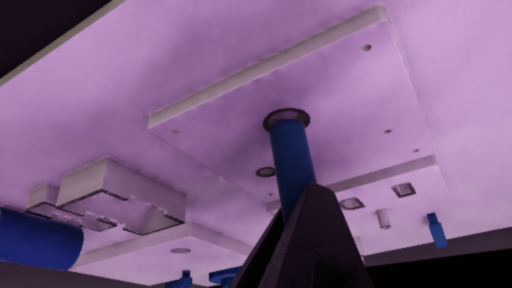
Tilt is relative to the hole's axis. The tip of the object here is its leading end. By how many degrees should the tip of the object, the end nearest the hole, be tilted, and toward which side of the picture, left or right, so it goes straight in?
3° to the right

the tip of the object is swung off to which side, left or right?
left

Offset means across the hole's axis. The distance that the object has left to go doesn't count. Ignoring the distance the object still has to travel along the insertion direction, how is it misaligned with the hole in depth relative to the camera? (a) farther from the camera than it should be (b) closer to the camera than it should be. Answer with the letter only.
b

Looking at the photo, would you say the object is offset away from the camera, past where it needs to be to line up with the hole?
No
